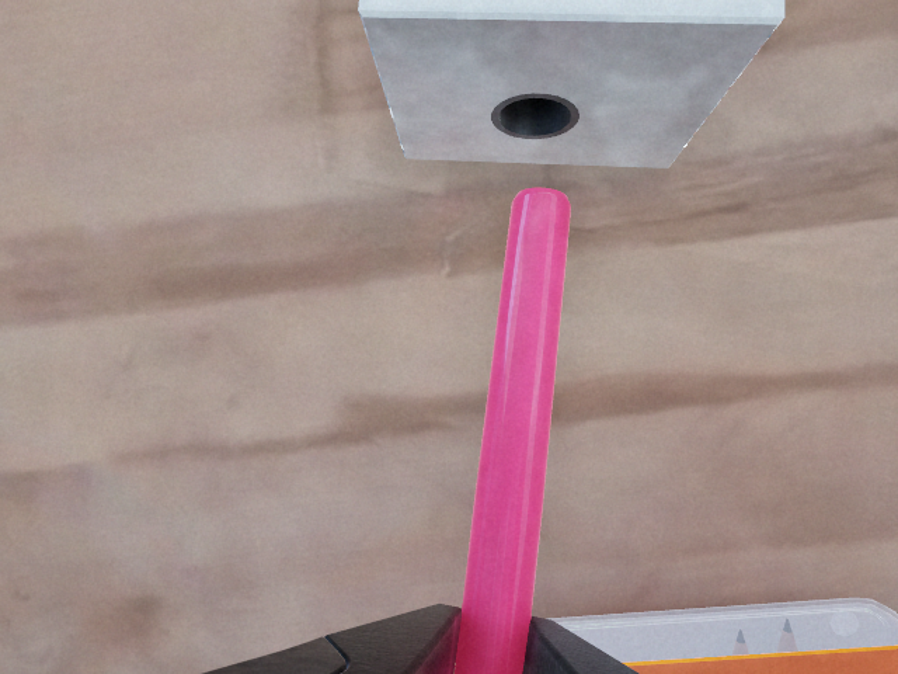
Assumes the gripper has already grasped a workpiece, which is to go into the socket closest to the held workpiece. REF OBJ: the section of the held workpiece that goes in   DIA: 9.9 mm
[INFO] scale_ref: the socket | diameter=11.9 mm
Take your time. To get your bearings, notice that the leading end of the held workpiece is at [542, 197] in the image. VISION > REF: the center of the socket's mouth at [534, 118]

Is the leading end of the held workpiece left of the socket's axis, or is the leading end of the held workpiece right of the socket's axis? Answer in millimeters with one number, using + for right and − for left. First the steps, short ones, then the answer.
Leading end at [542, 197], socket at [534, 118]
Gap along the axis ≈ 14.1 mm
Pushed straight in, it lands at [546, 115]
Its miss has a component of 11.3 px right
Scale that way ≈ 6.09 px/mm
Offset = 11.3 / 6.09 = 1.9 mm
Answer: 1.9
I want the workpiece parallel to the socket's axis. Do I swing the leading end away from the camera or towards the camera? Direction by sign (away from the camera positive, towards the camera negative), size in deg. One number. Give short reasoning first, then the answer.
Leading end at [542, 197]
50 mm back along its center line: [507, 511]
If it were straight, that would be at [526, 515]
The difference has a component of 1.0 px away from the camera
At about 1.21 px/mm, that's 1.0 / 1.21 = 0.8 mm
Its rear end leans asin(0.8 / 50) = 1° that way, so its leading end points towards the camera
Answer: 1
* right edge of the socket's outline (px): [571, 117]
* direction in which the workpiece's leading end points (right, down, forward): [0.12, -0.99, 0.10]
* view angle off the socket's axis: 61°
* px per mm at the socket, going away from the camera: 3.1
